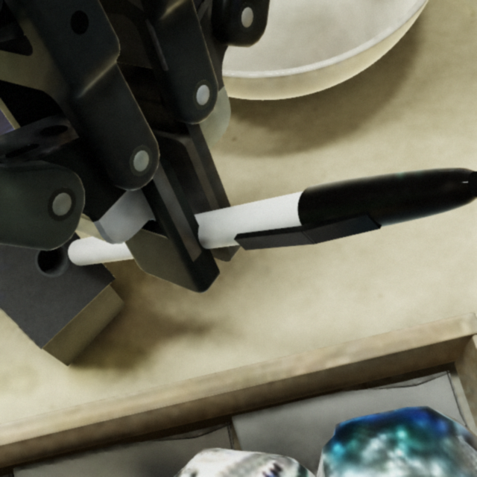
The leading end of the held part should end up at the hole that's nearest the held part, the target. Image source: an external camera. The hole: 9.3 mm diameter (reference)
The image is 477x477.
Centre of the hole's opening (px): (52, 259)
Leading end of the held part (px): (78, 252)
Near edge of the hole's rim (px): (38, 255)
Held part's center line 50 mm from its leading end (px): (153, 239)
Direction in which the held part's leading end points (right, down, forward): [-0.56, 0.08, 0.82]
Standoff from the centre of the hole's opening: 3 mm
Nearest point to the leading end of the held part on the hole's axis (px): (55, 260)
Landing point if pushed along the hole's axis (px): (75, 251)
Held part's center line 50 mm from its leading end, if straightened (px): (136, 268)

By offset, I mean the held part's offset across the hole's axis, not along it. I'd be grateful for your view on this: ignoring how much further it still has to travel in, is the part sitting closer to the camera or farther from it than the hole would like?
farther

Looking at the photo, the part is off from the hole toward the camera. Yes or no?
No

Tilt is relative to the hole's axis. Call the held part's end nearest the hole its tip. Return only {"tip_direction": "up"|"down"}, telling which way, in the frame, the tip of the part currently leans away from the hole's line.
{"tip_direction": "down"}

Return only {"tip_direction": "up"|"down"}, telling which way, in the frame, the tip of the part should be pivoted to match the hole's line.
{"tip_direction": "up"}

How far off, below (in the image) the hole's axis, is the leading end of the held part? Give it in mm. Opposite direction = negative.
-4

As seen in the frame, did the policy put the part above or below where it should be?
Above

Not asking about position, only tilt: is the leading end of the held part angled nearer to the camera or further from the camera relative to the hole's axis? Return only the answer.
Nearer

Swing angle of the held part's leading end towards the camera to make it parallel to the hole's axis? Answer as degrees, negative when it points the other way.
-2.7
